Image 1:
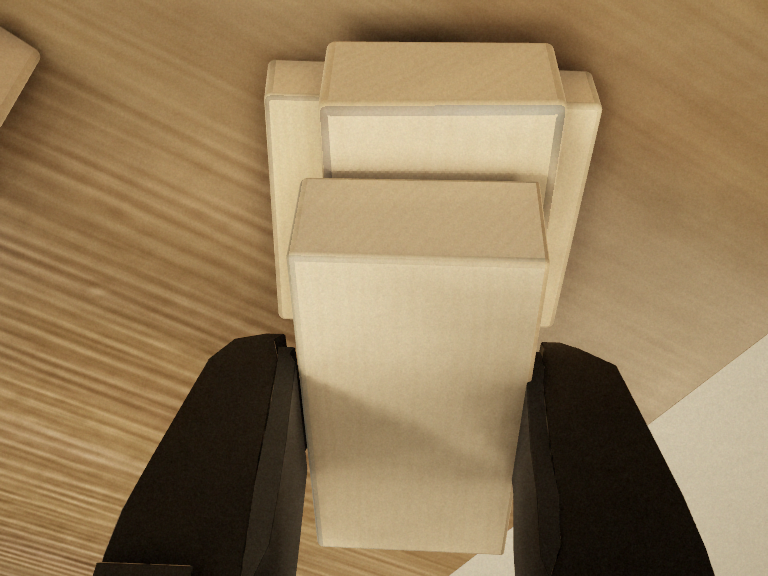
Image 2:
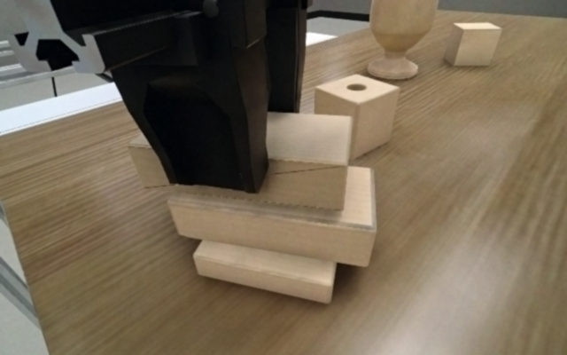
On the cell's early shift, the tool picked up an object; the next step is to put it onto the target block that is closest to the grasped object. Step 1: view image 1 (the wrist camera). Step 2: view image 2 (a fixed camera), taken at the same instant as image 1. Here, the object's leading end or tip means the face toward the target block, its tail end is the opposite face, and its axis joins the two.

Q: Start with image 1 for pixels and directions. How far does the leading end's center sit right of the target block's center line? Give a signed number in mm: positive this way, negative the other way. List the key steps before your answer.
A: Leading end at x=415, y=346, target block at x=435, y=295
Gap along the axis ≈ 1.2 mm
Pushed straight on, it lands at x=415, y=339
Its miss has a component of 20.9 px left
Scale that way ≈ 7.07 px/mm
Offset = 20.9 / 7.07 = 3.0 mm
=> -3.0
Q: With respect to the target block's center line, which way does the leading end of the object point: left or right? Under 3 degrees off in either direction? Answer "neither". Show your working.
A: Leading end at x=415, y=346
10 mm back along its center line: x=414, y=400
If it were straight, that would be at x=415, y=399
The difference has a component of 1.3 px left
At about 7.35 px/mm, that's 1.3 / 7.35 = 0.2 mm
Its tail end leans asin(0.2 / 10) = 1° that way, so its leading end points right
=> neither
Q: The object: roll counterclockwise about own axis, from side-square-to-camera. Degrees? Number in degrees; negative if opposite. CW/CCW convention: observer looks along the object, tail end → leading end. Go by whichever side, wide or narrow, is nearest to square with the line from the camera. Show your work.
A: Across its leading end, its midline runs from x=315, y=343 to x=516, y=348
Square to the camera, that would run from x=315, y=344 to x=516, y=347
So it's rolled about 0°
=> 0
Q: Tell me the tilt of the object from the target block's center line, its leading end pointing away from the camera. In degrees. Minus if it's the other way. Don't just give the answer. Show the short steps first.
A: Leading end at x=415, y=346
10 mm back along its center line: x=414, y=400
If it were straight, that would be at x=415, y=399
The difference has a component of 0.7 px away from the camera
At about 4.75 px/mm, that's 0.7 / 4.75 = 0.1 mm
Its tail end leans asin(0.1 / 10) = 1° that way, so its leading end points toward the camera
=> -1
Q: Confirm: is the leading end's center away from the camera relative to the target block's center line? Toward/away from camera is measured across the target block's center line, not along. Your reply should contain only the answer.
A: yes
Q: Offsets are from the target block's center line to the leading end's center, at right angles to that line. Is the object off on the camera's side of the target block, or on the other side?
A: the other side
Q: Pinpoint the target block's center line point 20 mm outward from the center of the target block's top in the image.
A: x=438, y=408
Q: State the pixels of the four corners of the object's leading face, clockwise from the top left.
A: x=300, y=174, x=539, y=177, x=499, y=471, x=325, y=466
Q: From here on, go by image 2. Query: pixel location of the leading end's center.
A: x=251, y=172
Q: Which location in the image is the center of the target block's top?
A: x=275, y=183
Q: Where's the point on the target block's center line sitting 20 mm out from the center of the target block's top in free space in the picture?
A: x=271, y=125
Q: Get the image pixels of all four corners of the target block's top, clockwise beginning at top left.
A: x=206, y=150, x=375, y=166, x=377, y=230, x=164, y=201
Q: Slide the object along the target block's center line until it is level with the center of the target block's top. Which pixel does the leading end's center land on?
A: x=251, y=175
